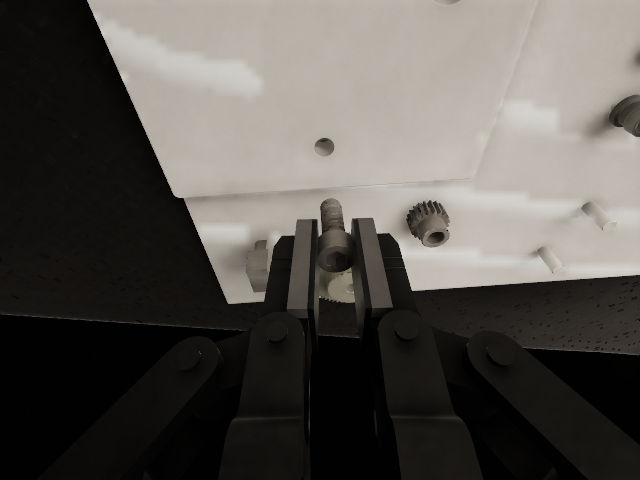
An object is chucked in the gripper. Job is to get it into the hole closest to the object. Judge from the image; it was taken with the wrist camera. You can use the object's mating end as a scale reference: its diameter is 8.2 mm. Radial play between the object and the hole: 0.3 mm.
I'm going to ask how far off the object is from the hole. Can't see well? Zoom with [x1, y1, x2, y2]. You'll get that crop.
[250, 100, 410, 260]
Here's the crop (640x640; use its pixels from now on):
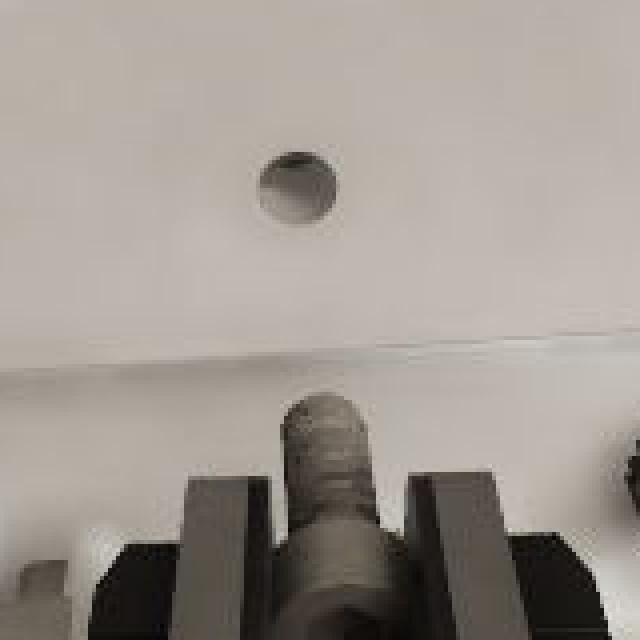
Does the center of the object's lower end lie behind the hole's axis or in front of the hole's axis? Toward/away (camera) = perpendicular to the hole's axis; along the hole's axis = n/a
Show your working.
Leading end at (323, 427), hole at (296, 191)
Gap along the axis ≈ 34.5 mm
Pushed straight in, it lands at (298, 243)
Its miss has a component of 51.9 px away from the viewer
Scale that way ≈ 7.86 px/mm
Offset = 51.9 / 7.86 = 6.6 mm
Final answer: behind
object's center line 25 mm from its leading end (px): (343, 612)
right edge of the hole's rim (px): (336, 184)
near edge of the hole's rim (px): (291, 153)
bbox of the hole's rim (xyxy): [257, 153, 336, 227]
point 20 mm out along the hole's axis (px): (310, 287)
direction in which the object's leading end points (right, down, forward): [-0.04, -0.69, 0.73]
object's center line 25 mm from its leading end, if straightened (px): (348, 616)
